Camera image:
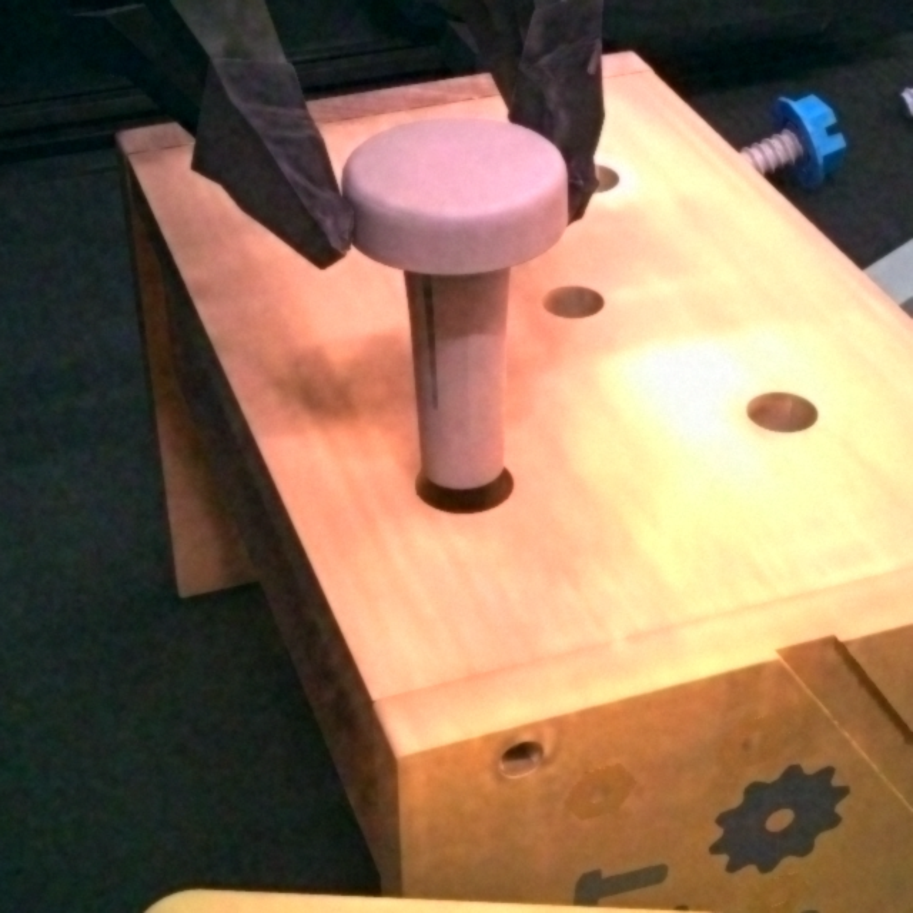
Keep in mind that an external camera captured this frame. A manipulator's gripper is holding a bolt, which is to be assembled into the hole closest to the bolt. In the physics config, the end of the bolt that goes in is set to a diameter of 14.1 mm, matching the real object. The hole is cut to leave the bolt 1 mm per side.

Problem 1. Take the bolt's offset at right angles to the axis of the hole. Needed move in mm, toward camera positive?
2 mm
